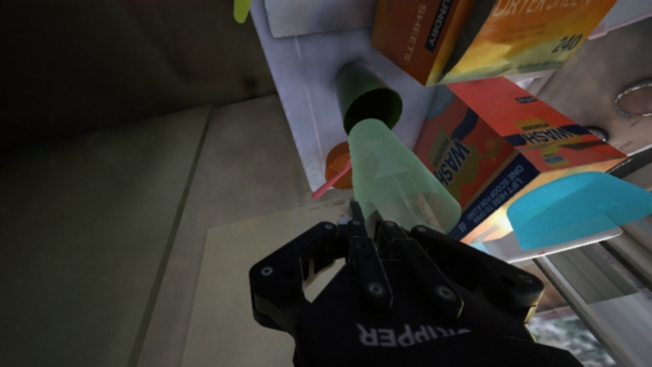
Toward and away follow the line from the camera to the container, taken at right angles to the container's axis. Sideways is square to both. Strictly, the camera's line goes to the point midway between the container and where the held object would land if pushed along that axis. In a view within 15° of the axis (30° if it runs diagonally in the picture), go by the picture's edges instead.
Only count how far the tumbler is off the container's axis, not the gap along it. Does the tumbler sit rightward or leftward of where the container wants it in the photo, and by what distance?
Leftward, 17 mm
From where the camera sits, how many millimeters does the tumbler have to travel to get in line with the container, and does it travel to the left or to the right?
17 mm, to the right
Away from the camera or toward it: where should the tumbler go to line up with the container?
Toward it
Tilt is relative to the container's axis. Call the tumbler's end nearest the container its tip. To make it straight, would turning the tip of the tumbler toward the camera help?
Yes
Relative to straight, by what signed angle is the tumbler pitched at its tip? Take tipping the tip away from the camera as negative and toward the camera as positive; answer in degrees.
-12°
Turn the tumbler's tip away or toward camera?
toward
